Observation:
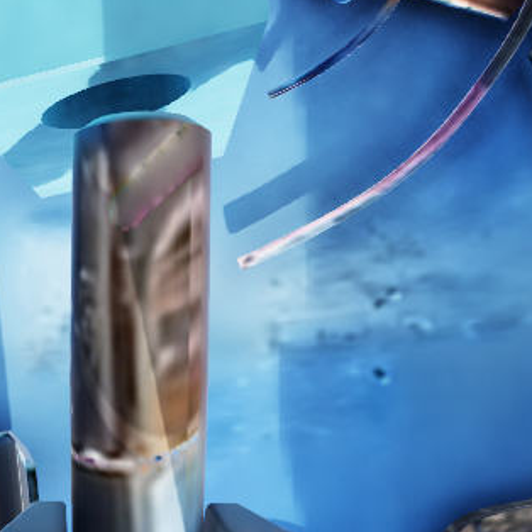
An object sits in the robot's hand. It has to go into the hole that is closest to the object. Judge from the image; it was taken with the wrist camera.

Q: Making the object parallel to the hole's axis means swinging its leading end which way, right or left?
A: left

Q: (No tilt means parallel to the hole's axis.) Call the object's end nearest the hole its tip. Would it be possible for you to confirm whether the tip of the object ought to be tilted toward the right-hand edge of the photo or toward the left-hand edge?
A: It ought to be tilted toward the left-hand edge.

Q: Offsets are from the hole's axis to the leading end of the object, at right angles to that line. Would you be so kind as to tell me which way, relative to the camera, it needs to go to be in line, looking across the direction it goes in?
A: Away from the camera

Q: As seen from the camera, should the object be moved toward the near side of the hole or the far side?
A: far

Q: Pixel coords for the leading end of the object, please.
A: x=141, y=124

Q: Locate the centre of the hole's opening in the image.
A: x=115, y=103

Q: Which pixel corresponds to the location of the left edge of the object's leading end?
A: x=72, y=127

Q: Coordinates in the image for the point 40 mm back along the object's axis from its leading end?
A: x=137, y=444

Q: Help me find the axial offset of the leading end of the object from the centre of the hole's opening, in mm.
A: 4.7 mm

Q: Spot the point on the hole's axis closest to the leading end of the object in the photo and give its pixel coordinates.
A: x=122, y=139

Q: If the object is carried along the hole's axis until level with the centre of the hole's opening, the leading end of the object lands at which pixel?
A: x=134, y=86

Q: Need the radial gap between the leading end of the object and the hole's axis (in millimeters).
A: 6.0 mm
